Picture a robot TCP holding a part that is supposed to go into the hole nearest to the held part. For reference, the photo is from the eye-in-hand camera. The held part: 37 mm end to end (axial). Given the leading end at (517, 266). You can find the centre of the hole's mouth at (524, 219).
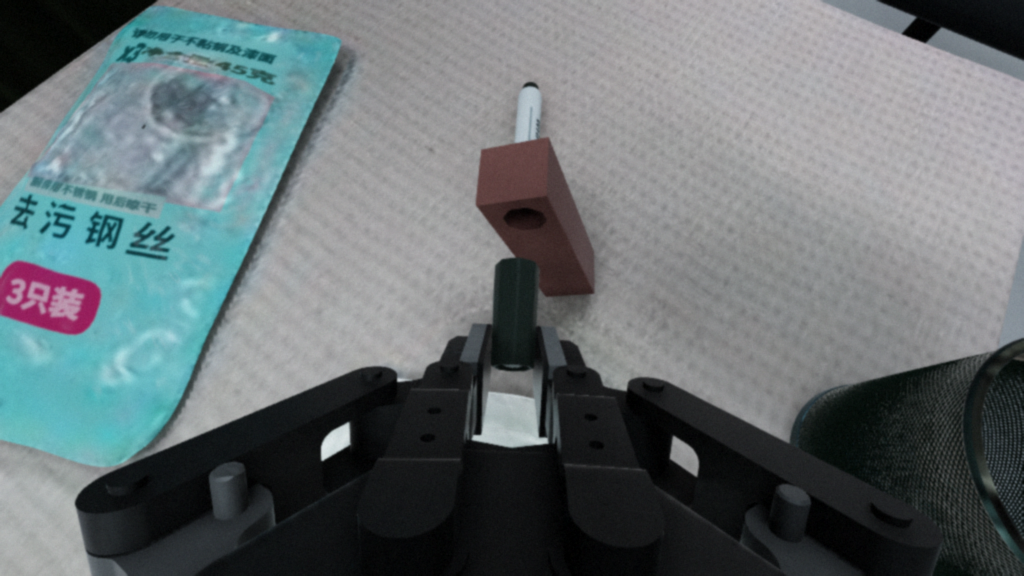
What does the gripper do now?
Shift the part 1.8 mm right and 6.5 mm to the far side. Then guide it straight in.
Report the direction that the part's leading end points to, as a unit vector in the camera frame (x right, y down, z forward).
[0.05, -0.93, 0.37]
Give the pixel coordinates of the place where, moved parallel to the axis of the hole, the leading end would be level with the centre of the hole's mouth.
(520, 210)
